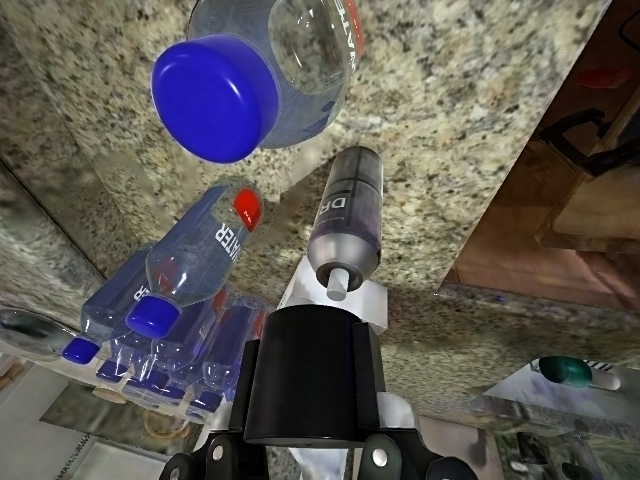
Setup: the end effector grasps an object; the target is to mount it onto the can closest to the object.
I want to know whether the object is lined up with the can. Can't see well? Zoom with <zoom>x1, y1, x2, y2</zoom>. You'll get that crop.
<zoom>220, 240, 410, 430</zoom>
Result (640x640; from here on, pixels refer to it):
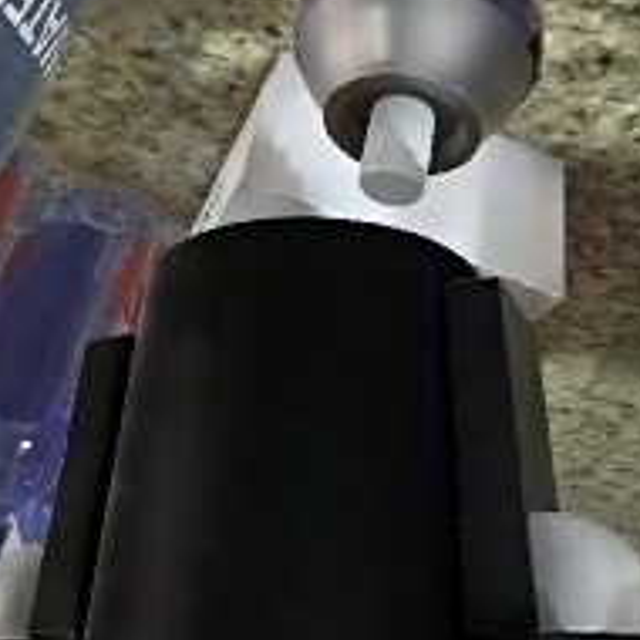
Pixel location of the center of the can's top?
(390, 190)
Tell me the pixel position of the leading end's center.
(315, 296)
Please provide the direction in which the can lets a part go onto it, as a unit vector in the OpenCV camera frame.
[0.19, -0.68, 0.71]
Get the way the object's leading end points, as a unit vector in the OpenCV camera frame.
[0.02, -0.75, 0.67]
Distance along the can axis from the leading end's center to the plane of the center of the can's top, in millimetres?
24.1 mm
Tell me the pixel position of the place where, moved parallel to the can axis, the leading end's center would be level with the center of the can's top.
(344, 168)
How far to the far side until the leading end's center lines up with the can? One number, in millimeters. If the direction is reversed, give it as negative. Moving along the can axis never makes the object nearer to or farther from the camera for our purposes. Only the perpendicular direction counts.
3.8
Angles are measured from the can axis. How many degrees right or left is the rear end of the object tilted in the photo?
9.7° right.
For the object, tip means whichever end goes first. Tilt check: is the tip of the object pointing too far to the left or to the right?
left
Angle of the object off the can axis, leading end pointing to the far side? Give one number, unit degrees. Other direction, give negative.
-3.9
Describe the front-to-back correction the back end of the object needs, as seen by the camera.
Leaning toward the camera
